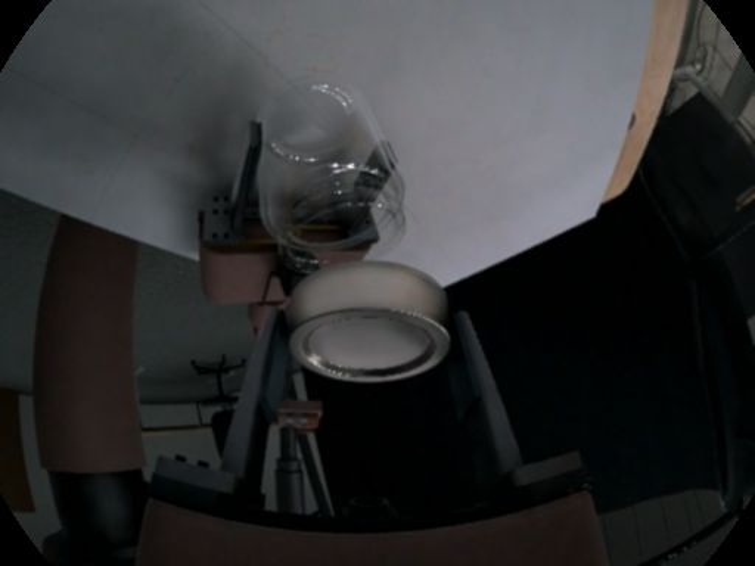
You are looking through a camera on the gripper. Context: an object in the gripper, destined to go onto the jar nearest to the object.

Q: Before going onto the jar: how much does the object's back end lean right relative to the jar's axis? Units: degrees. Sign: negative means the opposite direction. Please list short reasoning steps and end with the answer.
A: Leading end at (368, 314)
20 mm back along its center line: (368, 352)
If it were straight, that would be at (380, 355)
The difference has a component of 10.5 px left
At about 2.29 px/mm, that's 10.5 / 2.29 = 4.6 mm
Its back end leans asin(4.6 / 20) = 13° that way, so its leading end points right
Answer: -13

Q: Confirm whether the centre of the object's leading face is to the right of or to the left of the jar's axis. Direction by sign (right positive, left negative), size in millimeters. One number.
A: 2.2

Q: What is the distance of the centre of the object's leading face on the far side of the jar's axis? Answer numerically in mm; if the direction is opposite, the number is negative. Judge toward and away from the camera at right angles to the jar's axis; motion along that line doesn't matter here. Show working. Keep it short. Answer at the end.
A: Leading end at (368, 314), jar at (344, 245)
Gap along the axis ≈ 31.8 mm
Pushed straight on, it lands at (352, 255)
Its miss has a component of 12.1 px to the far side
Scale that way ≈ 1.0 px/mm
Offset = 12.1 / 1.0 = 12.1 mm
Answer: 12.1

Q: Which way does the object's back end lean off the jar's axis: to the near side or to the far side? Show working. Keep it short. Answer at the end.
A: If it were straight, the object would be seen about 74° from end-on
It's seen about 57° from end-on
Its back end leans 74 - 57 = 17° to the near side, so its leading end points to the far side
Answer: near side

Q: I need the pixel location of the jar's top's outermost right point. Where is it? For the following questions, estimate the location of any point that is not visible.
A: (407, 228)

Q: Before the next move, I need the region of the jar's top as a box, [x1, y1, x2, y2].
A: [280, 202, 406, 275]

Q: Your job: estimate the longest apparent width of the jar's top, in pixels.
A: 129 px

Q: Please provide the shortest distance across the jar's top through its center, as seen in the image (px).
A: 67 px

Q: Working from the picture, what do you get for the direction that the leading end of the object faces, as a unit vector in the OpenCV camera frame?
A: [-0.02, -0.78, 0.63]

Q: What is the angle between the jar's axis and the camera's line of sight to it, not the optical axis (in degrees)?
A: 60 degrees
